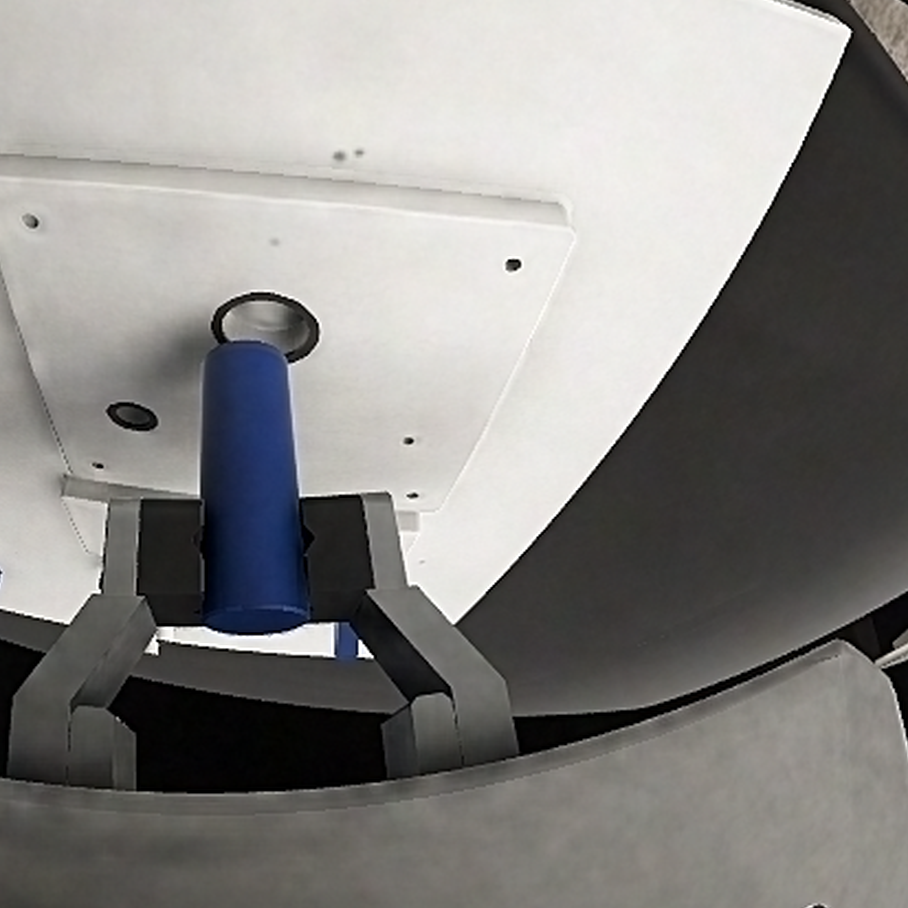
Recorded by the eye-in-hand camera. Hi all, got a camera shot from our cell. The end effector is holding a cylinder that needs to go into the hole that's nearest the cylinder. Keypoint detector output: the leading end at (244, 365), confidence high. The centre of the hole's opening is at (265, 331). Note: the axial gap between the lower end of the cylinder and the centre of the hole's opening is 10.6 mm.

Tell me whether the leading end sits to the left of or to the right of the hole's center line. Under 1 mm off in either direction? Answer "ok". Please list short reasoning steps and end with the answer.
Leading end at (244, 365), hole at (265, 331)
Gap along the axis ≈ 10.6 mm
Pushed straight in, it lands at (250, 323)
Its miss has a component of 15.7 px to the left
Scale that way ≈ 4.96 px/mm
Offset = 15.7 / 4.96 = 3.2 mm
Final answer: Left

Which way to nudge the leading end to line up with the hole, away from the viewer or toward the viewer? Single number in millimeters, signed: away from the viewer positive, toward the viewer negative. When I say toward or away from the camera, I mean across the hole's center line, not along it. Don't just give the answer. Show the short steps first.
Leading end at (244, 365), hole at (265, 331)
Gap along the axis ≈ 10.6 mm
Pushed straight in, it lands at (250, 323)
Its miss has a component of 5.3 px toward the viewer
Scale that way ≈ 3.28 px/mm
Offset = 5.3 / 3.28 = 1.6 mm
Final answer: +1.6

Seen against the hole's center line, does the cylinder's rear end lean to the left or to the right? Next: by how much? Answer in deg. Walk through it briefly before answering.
Leading end at (244, 365)
30 mm back along its center line: (250, 508)
If it were straight, that would be at (226, 506)
The difference has a component of 24.1 px to the right
At about 6.17 px/mm, that's 24.1 / 6.17 = 3.9 mm
Its rear end leans asin(3.9 / 30) = 7° that way, so its leading end points to the left
Final answer: 7° right
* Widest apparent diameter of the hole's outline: 88 px
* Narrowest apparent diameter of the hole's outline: 58 px
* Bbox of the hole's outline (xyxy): [221, 300, 308, 358]
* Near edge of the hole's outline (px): (269, 300)
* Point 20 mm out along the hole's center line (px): (256, 412)
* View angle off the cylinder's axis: 52°
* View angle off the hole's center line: 49°
